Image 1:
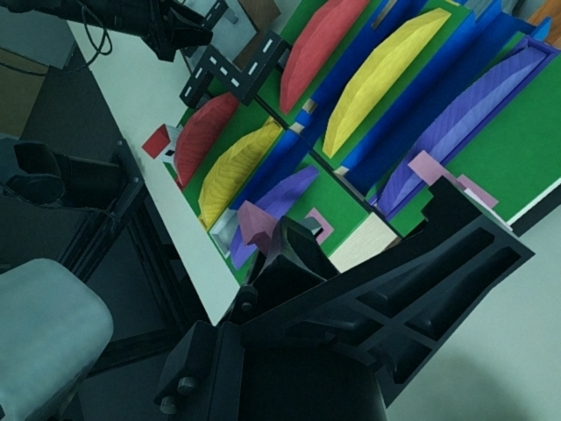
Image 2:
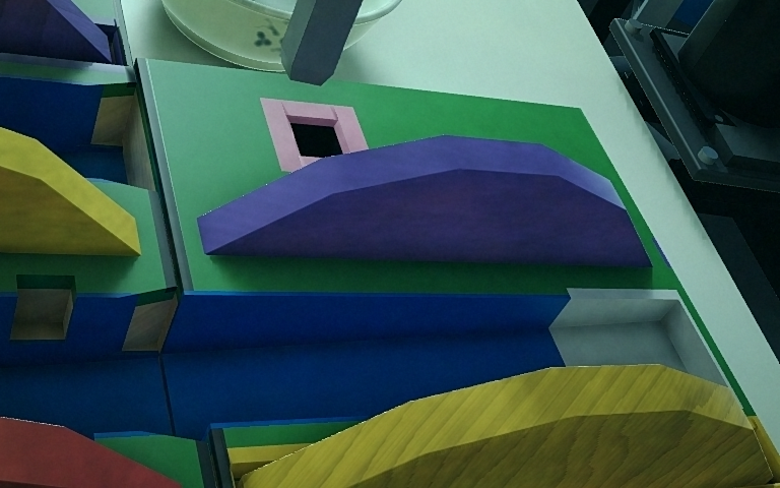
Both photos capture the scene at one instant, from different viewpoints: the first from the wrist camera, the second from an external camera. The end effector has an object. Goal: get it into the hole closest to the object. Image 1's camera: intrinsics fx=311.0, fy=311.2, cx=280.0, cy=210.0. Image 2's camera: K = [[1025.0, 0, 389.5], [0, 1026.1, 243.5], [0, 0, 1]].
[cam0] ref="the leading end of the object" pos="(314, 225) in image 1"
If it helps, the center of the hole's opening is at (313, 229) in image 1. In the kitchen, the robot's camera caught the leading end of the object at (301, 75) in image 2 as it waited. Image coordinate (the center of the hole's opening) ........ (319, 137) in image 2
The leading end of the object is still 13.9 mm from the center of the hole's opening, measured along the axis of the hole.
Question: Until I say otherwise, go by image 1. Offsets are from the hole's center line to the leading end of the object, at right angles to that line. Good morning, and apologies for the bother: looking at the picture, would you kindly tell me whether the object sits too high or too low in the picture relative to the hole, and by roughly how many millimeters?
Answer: Too high, by 3 mm
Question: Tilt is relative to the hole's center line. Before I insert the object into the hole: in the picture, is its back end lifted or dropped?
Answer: Dropped
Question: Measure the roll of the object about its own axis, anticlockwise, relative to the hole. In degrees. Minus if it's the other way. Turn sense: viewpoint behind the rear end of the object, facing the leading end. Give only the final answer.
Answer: -2
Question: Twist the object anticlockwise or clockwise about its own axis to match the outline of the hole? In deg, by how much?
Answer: anticlockwise, 2°
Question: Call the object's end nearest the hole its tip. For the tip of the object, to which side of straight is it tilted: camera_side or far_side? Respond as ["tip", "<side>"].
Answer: ["tip", "far_side"]
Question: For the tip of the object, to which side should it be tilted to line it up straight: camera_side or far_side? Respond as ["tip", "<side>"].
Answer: ["tip", "camera_side"]
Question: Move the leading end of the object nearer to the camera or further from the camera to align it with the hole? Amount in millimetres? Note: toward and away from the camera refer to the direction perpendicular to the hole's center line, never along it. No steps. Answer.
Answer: further, 9 mm
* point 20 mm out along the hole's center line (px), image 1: (299, 228)
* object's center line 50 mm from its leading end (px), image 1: (278, 238)
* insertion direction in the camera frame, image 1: [0.57, 0.09, 0.81]
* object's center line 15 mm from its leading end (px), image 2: (324, 14)
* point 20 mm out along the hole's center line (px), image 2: (348, 71)
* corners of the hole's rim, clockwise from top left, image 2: (288, 116), (337, 121), (350, 158), (300, 154)
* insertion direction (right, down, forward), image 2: [-0.36, 0.66, 0.66]
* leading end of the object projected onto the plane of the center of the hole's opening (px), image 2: (282, 121)
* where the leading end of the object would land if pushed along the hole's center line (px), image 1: (324, 226)
